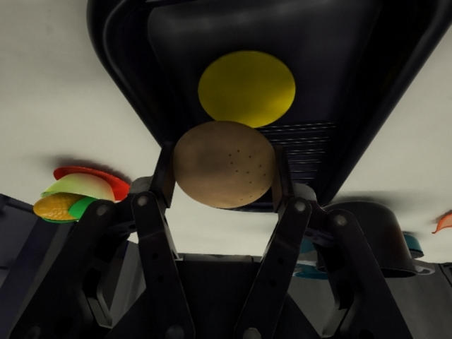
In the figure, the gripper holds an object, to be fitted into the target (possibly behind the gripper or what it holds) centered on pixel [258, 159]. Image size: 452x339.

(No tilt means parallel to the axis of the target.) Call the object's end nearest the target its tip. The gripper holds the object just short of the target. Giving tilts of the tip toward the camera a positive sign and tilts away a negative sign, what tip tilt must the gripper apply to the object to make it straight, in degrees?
+14.7°
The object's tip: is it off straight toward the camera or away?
Away, by 14.7°.
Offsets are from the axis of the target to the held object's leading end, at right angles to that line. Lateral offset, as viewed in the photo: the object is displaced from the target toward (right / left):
Left
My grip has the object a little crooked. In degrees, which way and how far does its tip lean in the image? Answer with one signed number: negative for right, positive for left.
2.5°
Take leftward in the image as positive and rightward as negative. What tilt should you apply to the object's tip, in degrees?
-2.5°
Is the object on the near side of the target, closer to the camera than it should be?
Yes
